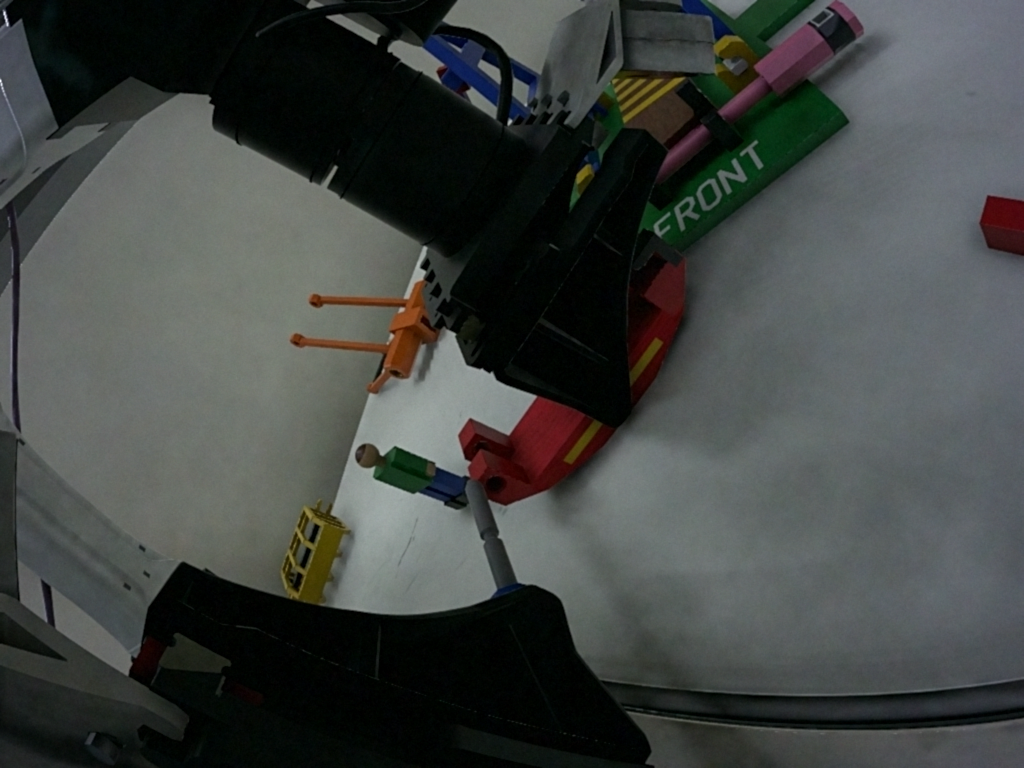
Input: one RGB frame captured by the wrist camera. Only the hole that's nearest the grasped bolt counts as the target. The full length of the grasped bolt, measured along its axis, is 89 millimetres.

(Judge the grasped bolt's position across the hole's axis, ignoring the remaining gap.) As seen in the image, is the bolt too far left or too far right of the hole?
Too far left
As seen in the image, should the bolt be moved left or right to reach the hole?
Right
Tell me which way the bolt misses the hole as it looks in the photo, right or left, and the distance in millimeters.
Left, 9.6 millimeters
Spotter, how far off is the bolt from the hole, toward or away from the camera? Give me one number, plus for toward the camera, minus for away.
+6.3 mm
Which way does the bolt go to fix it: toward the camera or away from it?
Away from the camera, 6.3 mm.
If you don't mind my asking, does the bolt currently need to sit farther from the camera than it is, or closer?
farther
